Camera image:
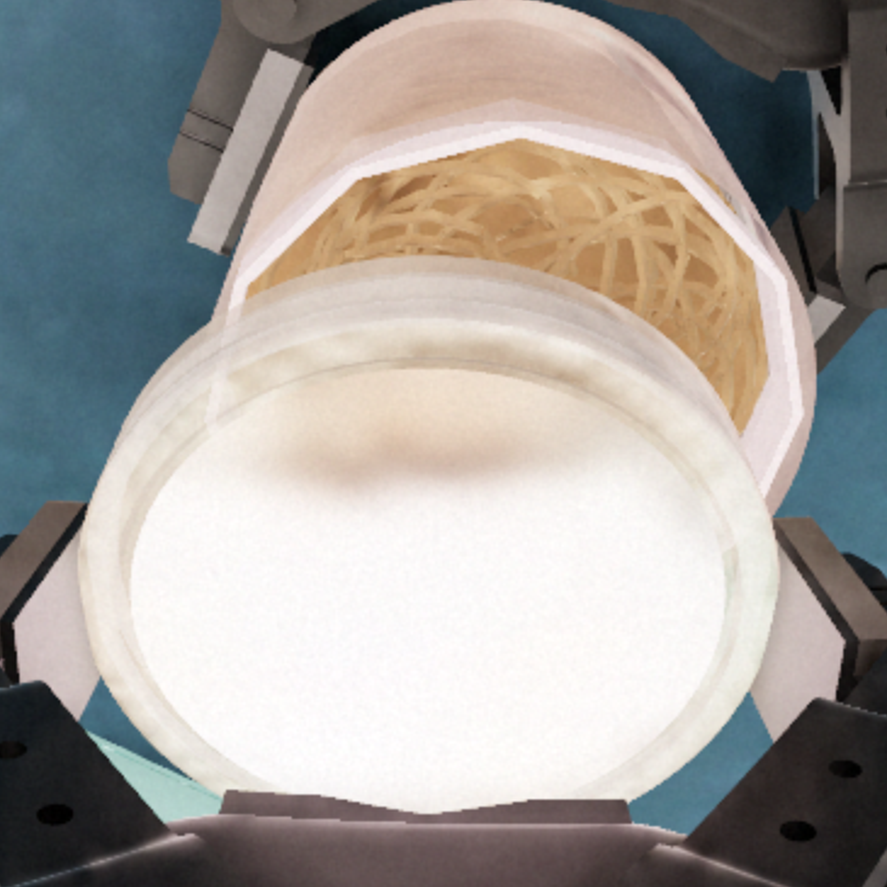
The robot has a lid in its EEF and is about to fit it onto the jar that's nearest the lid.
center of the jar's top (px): (501, 420)
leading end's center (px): (428, 557)
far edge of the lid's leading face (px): (450, 775)
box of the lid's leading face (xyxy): [105, 255, 753, 775]
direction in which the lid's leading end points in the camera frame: [0.04, -0.40, 0.92]
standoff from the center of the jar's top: 6.2 mm
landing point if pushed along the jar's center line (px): (427, 528)

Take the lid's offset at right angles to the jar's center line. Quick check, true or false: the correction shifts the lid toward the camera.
True

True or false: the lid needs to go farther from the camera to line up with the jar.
False

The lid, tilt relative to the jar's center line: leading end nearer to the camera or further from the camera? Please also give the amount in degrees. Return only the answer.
0 deg

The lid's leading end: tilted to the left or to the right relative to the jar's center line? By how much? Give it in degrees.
right, 2 deg

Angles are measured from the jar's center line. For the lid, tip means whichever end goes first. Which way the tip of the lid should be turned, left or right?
It should be turned to the left.
